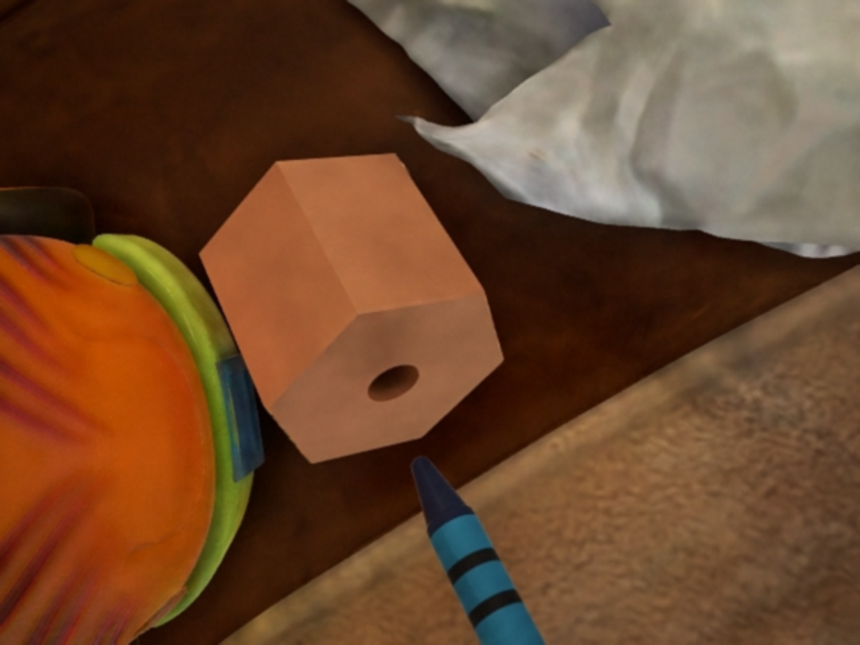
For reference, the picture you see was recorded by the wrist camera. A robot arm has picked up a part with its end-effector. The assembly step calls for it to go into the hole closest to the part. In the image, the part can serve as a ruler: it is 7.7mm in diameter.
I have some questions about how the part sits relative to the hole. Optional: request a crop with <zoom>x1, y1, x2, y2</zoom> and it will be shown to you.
<zoom>260, 270, 600, 610</zoom>
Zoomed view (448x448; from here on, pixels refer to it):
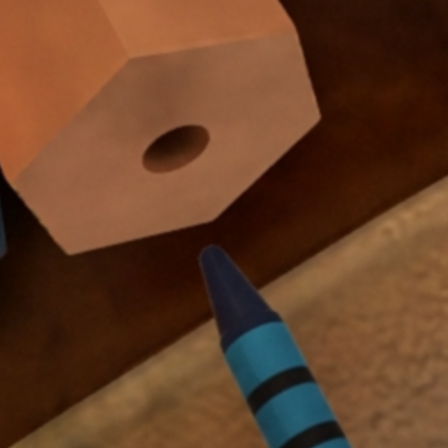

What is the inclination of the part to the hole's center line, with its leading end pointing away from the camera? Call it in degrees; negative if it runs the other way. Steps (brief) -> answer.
If it were straight, the part would be seen about 64° from end-on
It's seen about 65° from end-on
Its rear end leans 65 - 64 = 1° farther from the camera, so its leading end points closer to the camera
Final answer: -1

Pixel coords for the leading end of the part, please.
(207, 249)

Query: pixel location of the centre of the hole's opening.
(176, 149)

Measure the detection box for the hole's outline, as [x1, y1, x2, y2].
[141, 124, 209, 173]

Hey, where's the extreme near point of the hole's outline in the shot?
(167, 131)

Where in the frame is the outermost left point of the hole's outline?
(143, 167)

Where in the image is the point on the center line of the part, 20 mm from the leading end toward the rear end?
(286, 402)

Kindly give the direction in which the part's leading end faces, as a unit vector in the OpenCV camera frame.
[-0.43, -0.73, 0.53]

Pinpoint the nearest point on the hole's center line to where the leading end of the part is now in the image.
(224, 239)

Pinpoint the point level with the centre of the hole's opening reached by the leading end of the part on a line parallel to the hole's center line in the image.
(160, 158)
